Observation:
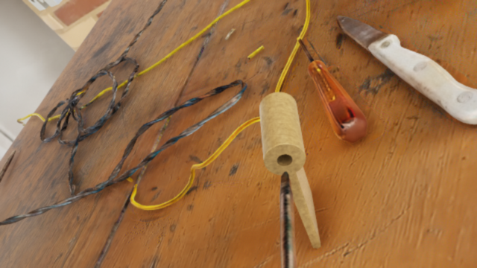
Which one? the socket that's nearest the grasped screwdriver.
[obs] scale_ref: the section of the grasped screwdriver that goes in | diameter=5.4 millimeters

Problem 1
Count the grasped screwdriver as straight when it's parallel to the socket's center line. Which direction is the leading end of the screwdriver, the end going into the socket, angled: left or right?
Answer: right
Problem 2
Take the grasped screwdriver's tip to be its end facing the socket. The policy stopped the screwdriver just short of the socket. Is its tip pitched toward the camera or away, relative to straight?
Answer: Its tip is pitched away from the camera.
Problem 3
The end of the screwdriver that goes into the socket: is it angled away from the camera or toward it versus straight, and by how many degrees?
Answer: Away from the camera, 10°
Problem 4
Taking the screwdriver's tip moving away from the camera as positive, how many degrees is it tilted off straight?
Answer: 10°
